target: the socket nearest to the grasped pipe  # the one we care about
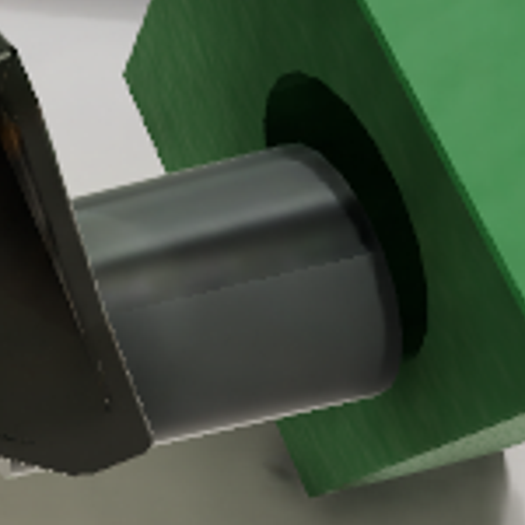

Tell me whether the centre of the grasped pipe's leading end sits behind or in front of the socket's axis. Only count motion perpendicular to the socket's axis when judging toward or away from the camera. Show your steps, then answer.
Leading end at [328, 267], socket at [338, 217]
Gap along the axis ≈ 1.6 mm
Pushed straight in, it lands at [338, 264]
Its miss has a component of 17.5 px away from the viewer
Scale that way ≈ 2.49 px/mm
Offset = 17.5 / 2.49 = 7.0 mm
Answer: Behind

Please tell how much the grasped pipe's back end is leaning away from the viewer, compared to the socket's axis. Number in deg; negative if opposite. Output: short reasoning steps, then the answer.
If it were straight, the grasped pipe would be seen about 71° from end-on
It's seen about 69° from end-on
Its back end leans 71 - 69 = 2° toward the viewer, so its leading end points away from the viewer
Answer: -2

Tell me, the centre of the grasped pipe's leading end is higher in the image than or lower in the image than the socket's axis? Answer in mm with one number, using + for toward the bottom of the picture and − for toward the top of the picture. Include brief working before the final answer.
Leading end at [328, 267], socket at [338, 217]
Gap along the axis ≈ 1.6 mm
Pushed straight in, it lands at [338, 264]
Its miss has a component of 46.4 px toward the bottom of the picture
Scale that way ≈ 6.61 px/mm
Offset = 46.4 / 6.61 = 7.0 mm
Answer: 7.0
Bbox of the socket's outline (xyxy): [264, 72, 427, 364]
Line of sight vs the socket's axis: 70 degrees
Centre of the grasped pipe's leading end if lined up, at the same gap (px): [327, 220]
